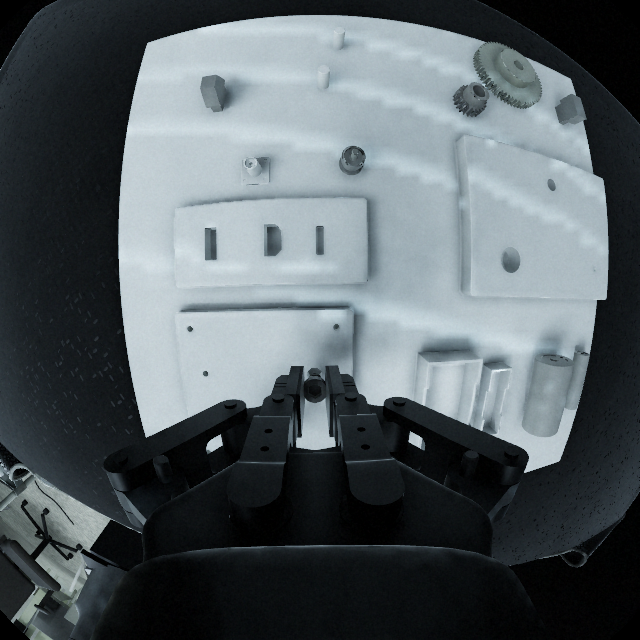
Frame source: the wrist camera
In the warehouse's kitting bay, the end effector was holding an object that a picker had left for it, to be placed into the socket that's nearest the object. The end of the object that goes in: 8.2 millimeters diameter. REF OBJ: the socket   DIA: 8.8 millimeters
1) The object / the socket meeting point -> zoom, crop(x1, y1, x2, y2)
crop(270, 320, 370, 420)
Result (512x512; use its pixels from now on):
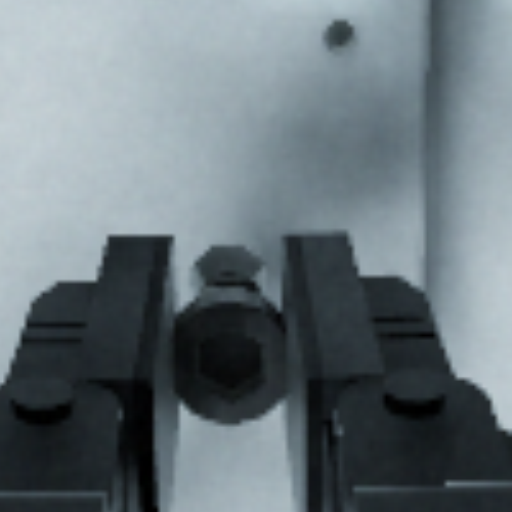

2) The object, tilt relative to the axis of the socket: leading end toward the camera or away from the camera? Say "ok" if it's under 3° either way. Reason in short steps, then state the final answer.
If it were straight, the object would be seen about 22° from end-on
It's seen about 12° from end-on
Its back end leans 22 - 12 = 10° toward the camera, so its leading end points away from the camera
Answer: Away

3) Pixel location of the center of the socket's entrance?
(228, 280)

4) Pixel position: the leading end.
(230, 306)

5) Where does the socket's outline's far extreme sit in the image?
(228, 315)

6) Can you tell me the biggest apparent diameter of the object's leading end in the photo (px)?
71

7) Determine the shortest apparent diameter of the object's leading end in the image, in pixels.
68

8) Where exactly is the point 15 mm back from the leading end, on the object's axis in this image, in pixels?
(230, 335)

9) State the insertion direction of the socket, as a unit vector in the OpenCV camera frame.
[-0.02, -0.18, 0.98]

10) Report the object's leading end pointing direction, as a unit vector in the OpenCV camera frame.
[-0.02, -0.01, 1.00]

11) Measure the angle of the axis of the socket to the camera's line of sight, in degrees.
21

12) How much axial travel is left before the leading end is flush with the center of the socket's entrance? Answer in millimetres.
3.3 mm

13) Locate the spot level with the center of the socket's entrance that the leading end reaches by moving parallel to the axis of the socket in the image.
(230, 296)
